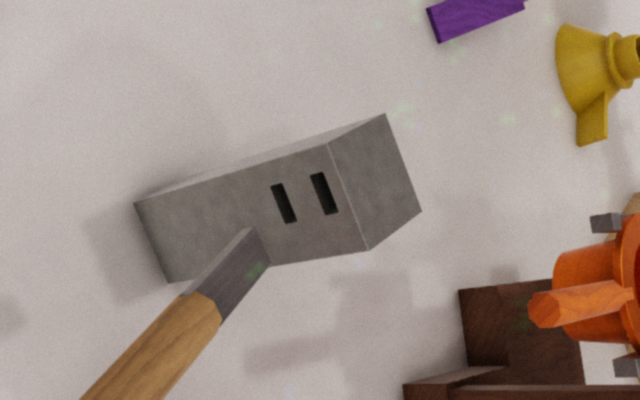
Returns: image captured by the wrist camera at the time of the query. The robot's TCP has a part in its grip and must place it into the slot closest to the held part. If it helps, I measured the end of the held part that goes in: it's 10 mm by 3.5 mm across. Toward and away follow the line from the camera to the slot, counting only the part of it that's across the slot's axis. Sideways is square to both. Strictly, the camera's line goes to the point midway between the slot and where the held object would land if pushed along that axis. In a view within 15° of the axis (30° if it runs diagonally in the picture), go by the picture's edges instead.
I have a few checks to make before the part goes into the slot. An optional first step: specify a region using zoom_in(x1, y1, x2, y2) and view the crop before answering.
zoom_in(90, 80, 410, 400)
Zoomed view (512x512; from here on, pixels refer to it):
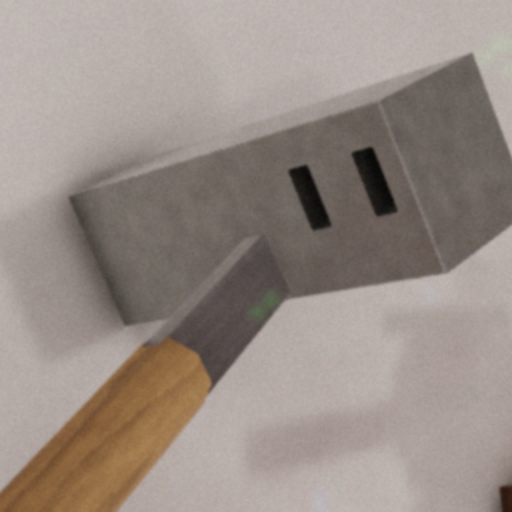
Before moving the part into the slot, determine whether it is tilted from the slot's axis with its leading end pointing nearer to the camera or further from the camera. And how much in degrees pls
12° further
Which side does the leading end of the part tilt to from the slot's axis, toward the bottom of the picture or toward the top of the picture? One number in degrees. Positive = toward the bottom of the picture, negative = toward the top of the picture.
-11
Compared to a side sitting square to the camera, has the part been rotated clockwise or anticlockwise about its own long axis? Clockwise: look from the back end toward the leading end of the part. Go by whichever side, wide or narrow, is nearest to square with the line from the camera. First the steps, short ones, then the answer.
Across its leading end, its midline runs from [254, 235] to [282, 295]
Square to the camera, that would run from [242, 242] to [294, 288]
So it's rolled about 30° clockwise
So: Clockwise
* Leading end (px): [268, 265]
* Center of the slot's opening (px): [374, 182]
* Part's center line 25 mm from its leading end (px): [185, 359]
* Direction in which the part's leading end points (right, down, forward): [0.35, -0.42, 0.84]
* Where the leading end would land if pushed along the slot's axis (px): [383, 194]
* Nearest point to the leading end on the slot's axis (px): [258, 251]
